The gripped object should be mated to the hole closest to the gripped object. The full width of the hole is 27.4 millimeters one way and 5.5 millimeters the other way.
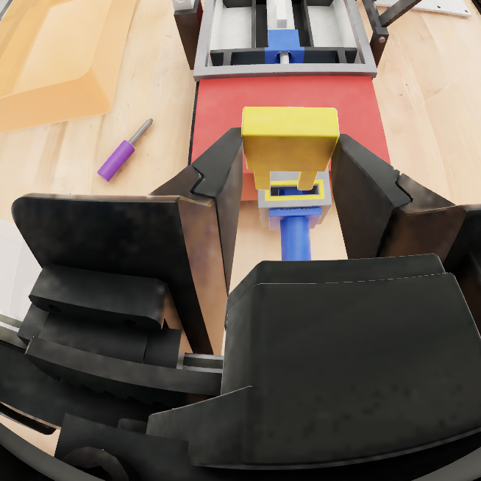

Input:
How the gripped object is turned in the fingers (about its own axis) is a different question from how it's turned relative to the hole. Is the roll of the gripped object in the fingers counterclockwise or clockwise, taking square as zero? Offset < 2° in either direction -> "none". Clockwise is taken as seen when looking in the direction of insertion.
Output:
none
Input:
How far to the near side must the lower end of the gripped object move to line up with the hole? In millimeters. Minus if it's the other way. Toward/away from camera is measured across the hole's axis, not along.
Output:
-11.1
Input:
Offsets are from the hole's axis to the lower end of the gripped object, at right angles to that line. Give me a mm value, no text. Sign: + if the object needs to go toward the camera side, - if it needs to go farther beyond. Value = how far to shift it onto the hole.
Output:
-11.1
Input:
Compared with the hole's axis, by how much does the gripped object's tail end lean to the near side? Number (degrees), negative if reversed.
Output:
0
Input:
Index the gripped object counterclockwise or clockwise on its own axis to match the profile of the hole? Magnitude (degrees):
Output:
2° counterclockwise
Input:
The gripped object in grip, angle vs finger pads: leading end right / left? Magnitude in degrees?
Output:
1° right
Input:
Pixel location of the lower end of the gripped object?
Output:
(283, 188)
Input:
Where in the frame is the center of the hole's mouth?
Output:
(294, 190)
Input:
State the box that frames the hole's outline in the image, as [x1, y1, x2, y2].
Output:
[269, 183, 319, 196]
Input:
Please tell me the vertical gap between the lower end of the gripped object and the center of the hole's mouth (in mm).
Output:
30.1
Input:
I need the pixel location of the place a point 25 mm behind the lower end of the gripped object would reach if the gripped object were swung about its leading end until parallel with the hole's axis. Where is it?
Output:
(285, 167)
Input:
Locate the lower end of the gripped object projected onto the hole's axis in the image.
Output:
(298, 168)
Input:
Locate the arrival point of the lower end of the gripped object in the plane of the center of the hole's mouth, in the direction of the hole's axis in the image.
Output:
(282, 207)
